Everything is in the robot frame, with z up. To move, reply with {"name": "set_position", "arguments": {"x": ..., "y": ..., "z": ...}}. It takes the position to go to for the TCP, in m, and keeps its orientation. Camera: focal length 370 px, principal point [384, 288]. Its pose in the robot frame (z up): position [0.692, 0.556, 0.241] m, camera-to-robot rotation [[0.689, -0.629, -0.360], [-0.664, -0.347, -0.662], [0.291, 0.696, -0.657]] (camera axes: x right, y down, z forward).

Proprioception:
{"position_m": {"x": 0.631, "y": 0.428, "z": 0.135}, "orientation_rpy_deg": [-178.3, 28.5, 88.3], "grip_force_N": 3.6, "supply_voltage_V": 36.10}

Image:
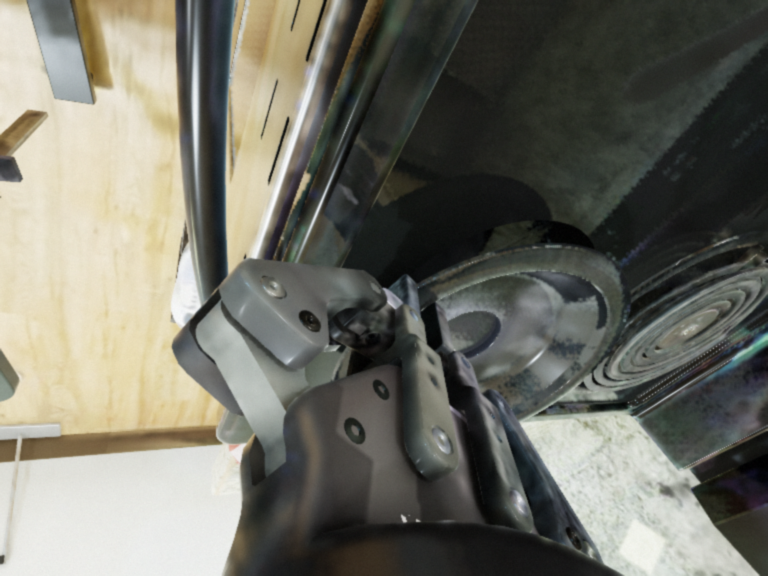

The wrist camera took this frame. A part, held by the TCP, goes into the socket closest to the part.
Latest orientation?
[-178.3, 28.5, 88.3]
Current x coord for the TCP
0.631
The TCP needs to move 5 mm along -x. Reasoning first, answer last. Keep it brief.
Now at {"x": 0.631, "y": 0.428, "z": 0.135}
Move by {"x": -0.005, "y": 0.000, "z": 0.000}
x: 0.631 - 0.005 = 0.626
y: 0.428 + 0.000 = 0.428
z: 0.135 + 0.000 = 0.135
=> {"name": "set_position", "arguments": {"x": 0.626, "y": 0.428, "z": 0.135}}
